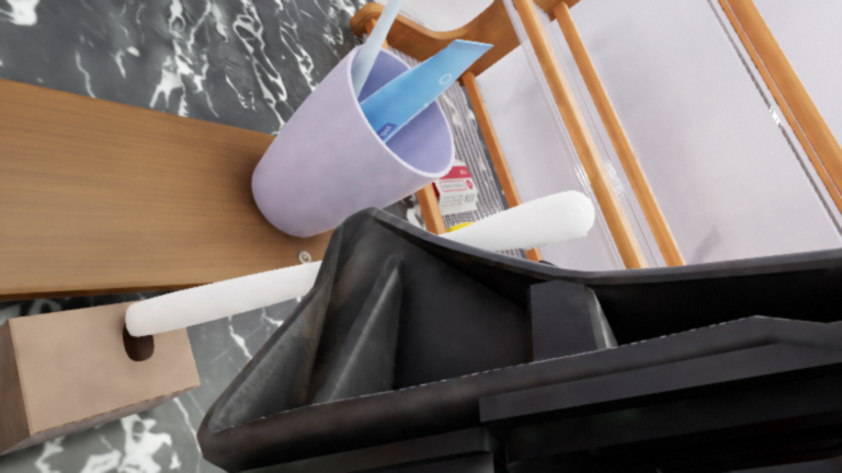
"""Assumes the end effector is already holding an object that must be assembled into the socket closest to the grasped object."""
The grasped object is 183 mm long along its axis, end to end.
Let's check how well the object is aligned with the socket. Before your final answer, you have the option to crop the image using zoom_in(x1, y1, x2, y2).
zoom_in(50, 230, 220, 400)
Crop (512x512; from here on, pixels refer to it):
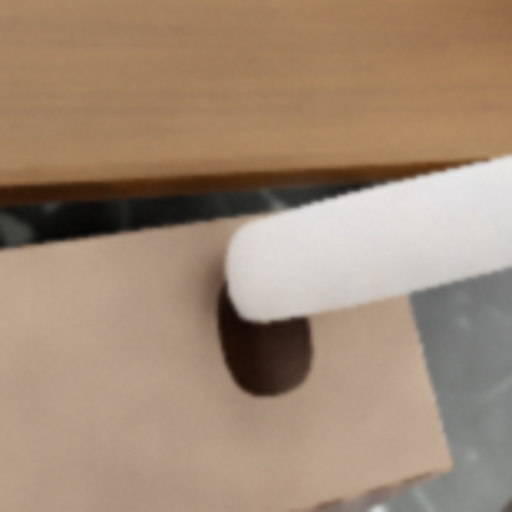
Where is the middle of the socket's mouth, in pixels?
(265, 331)
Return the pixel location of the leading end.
(236, 277)
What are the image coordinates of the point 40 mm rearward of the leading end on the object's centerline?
(436, 228)
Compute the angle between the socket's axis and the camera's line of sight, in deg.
26°
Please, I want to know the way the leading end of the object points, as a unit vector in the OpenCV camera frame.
[-0.87, 0.22, 0.45]
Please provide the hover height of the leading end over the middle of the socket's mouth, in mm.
2 mm
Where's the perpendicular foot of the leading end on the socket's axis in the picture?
(270, 327)
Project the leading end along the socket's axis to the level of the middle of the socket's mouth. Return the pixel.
(231, 281)
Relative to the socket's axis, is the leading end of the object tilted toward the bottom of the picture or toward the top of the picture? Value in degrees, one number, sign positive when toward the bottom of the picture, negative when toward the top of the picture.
-4
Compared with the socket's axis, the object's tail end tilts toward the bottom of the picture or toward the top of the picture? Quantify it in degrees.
Down, 4°
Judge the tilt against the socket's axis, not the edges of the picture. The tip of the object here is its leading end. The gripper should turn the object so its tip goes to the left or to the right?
So the tip goes to the right.
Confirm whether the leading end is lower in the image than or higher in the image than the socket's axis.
Higher
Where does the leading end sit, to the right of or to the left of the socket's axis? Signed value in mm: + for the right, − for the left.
-6
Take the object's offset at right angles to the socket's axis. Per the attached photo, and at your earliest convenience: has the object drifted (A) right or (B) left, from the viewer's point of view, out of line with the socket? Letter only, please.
B
